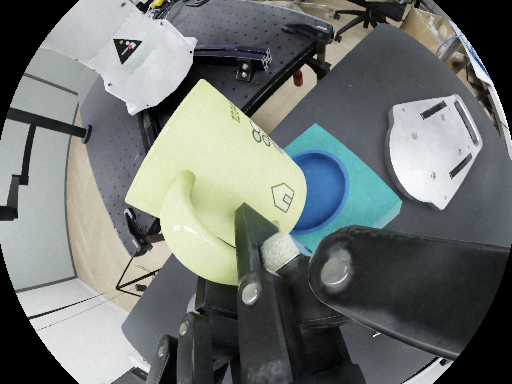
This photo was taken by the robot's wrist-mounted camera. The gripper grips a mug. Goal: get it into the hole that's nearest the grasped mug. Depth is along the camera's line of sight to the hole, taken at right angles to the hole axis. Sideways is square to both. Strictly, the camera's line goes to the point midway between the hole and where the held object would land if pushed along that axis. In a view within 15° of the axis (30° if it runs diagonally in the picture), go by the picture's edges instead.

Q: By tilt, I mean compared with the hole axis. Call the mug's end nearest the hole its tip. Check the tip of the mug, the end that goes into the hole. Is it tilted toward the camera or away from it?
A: Toward the camera

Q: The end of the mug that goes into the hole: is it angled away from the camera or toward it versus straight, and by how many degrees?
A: Toward the camera, 7°

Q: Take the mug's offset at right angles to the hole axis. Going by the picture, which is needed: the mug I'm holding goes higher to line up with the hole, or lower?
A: higher

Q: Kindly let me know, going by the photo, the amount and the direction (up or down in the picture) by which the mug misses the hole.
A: Down, 34.1 mm

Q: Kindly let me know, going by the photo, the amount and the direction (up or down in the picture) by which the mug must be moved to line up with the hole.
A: Up, 34.1 mm
